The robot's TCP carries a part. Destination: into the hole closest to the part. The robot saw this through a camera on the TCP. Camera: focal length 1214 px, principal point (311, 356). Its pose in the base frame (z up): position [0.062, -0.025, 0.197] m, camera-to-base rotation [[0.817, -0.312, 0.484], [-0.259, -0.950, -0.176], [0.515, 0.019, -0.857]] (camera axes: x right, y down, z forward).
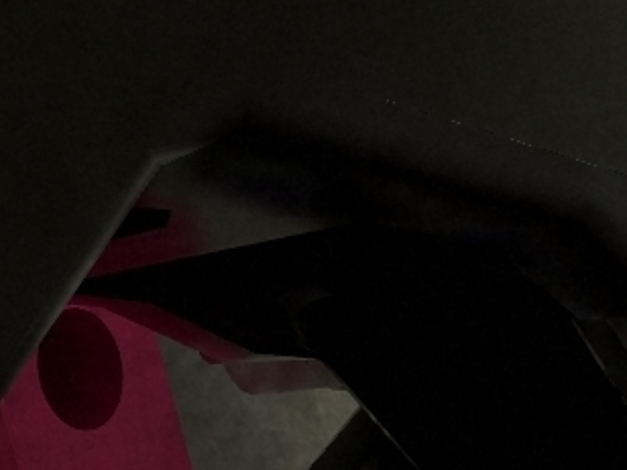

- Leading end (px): (202, 351)
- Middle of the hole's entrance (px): (82, 368)
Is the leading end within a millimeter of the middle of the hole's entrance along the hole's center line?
No
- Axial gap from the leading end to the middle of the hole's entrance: 12 mm
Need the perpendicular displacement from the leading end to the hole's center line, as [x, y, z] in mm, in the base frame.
[-6.4, 1.7, 3.5]
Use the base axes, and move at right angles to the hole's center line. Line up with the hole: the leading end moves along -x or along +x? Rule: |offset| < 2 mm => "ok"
-x
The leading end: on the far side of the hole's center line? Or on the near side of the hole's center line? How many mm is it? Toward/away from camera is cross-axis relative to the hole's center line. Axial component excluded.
7 mm to the far side
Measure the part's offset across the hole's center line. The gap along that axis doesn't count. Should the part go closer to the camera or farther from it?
Closer
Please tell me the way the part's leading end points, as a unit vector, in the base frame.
[-0.39, 0.00, -0.92]
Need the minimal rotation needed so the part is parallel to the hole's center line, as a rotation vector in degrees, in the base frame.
[0, 6, 0]
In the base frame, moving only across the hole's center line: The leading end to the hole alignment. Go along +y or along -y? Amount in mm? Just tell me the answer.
2 mm +y
